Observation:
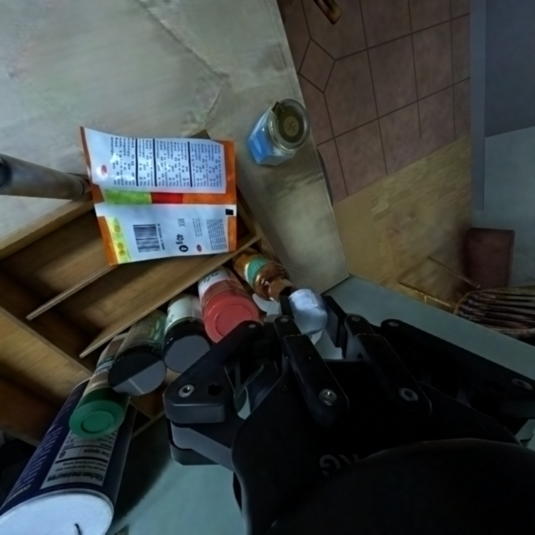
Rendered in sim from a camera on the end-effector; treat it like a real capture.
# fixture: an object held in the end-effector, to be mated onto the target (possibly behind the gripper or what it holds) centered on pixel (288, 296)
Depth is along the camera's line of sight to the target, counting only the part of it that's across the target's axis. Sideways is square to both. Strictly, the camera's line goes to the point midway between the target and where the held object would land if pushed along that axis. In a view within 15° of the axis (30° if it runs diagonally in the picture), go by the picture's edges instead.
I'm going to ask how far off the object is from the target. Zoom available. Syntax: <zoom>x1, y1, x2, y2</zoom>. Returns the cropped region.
<zoom>240, 240, 340, 340</zoom>
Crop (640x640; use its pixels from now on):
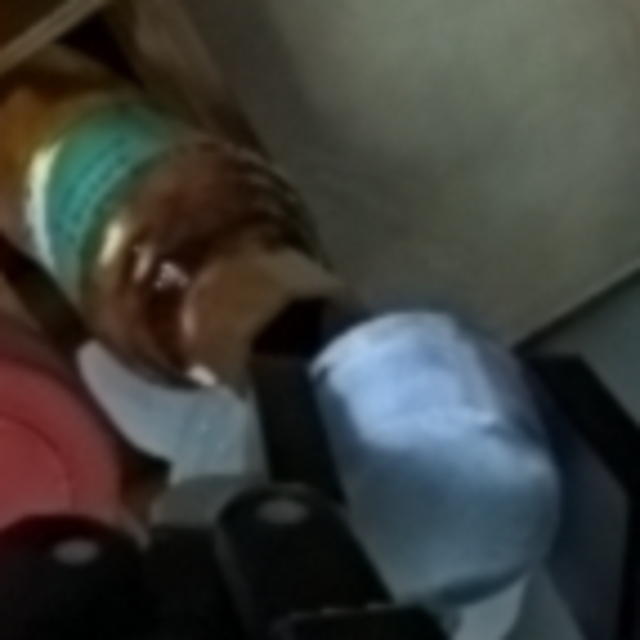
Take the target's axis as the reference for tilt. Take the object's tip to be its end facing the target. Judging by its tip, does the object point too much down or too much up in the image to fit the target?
up
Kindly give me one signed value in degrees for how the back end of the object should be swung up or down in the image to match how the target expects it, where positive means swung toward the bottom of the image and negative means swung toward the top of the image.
-19°
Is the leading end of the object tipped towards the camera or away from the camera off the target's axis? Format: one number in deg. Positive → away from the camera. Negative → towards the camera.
+9
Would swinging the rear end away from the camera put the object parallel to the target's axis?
yes
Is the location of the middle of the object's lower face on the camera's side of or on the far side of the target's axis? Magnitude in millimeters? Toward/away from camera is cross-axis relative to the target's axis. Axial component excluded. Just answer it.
camera's side, 4.8 mm
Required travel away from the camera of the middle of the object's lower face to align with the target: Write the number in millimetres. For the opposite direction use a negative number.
+4.8
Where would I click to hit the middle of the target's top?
[311, 361]
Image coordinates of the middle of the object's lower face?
[409, 415]
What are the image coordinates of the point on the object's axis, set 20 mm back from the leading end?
[441, 517]
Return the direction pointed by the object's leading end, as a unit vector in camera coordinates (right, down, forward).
[-0.02, -0.40, 0.92]
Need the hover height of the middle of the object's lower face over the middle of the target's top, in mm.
30.0 mm
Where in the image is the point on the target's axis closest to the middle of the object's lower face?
[419, 451]
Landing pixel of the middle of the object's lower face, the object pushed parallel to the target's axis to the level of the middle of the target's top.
[301, 329]
